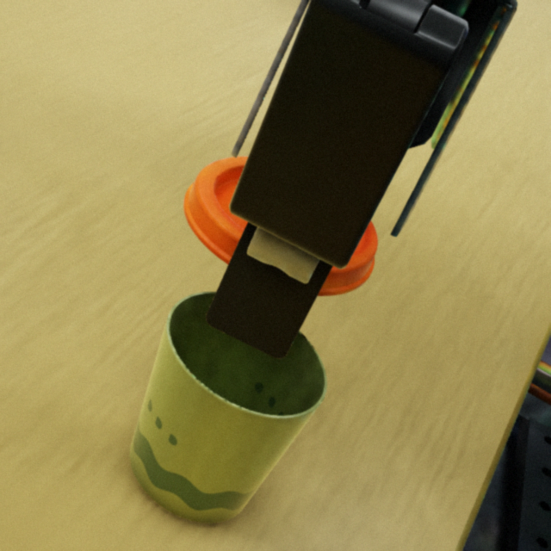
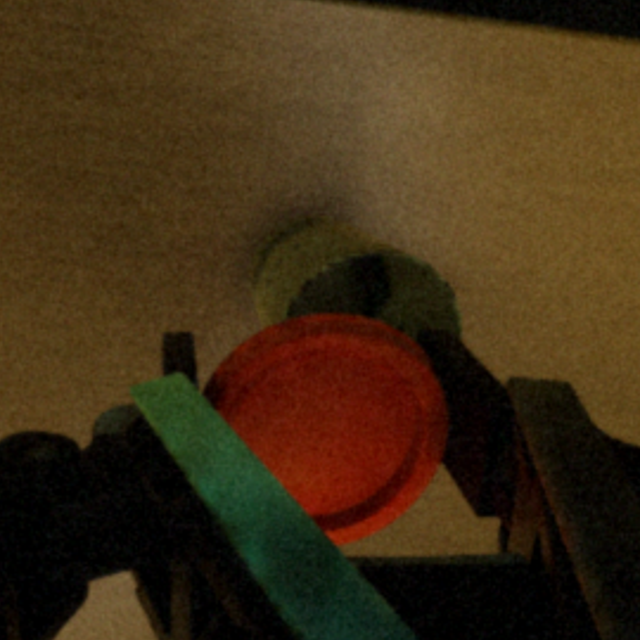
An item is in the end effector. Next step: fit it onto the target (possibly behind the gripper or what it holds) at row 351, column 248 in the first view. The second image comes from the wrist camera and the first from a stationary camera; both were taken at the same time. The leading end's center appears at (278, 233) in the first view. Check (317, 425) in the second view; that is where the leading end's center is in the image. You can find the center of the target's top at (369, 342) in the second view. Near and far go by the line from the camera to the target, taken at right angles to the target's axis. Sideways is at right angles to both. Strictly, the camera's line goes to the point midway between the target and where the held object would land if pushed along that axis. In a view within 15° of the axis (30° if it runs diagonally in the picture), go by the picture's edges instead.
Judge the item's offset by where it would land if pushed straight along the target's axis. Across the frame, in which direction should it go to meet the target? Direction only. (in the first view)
right

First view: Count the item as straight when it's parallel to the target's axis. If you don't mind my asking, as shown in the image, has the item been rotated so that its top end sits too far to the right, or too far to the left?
Its top end sits 4° too far to the left.

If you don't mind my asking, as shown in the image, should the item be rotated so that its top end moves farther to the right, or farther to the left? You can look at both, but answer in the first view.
Its top end should move 4° farther to the right.

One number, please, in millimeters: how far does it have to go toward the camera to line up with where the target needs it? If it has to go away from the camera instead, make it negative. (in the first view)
+17.8 mm

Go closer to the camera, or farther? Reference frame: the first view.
Closer.

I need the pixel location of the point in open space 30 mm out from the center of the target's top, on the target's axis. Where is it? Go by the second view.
(413, 400)

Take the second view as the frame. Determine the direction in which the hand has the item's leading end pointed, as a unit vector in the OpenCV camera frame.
[-0.05, -0.31, 0.95]

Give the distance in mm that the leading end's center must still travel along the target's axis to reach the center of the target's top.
24.7 mm

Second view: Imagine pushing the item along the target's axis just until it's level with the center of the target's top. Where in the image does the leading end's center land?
(294, 374)

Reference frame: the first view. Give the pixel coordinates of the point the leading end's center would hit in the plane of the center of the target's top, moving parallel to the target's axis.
(241, 303)
